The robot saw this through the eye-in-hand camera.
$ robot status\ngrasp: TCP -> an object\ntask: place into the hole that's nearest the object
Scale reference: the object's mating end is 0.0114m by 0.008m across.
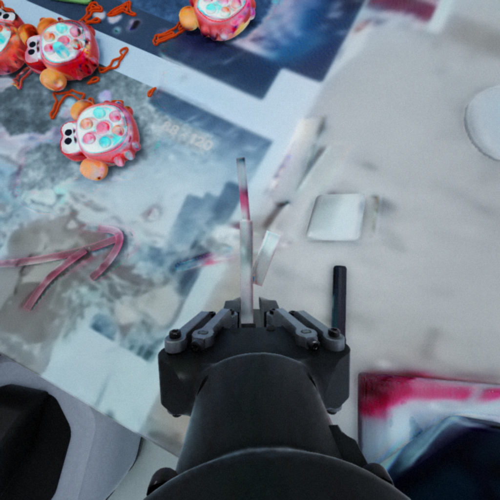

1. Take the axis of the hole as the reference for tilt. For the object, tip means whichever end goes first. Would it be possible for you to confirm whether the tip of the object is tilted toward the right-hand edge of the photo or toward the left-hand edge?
It is tilted toward the right-hand edge.
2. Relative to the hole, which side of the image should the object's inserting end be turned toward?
Left
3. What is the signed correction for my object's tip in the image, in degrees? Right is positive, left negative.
-4.1°
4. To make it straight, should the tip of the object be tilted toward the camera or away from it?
The tip should be tilted 3.9° away from the camera.
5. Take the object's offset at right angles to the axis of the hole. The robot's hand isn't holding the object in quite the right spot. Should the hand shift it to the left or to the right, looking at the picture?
It should shift it to the right.
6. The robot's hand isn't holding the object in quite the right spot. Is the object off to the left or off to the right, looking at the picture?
It's off to the left.
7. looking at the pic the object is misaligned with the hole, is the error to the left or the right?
to the left
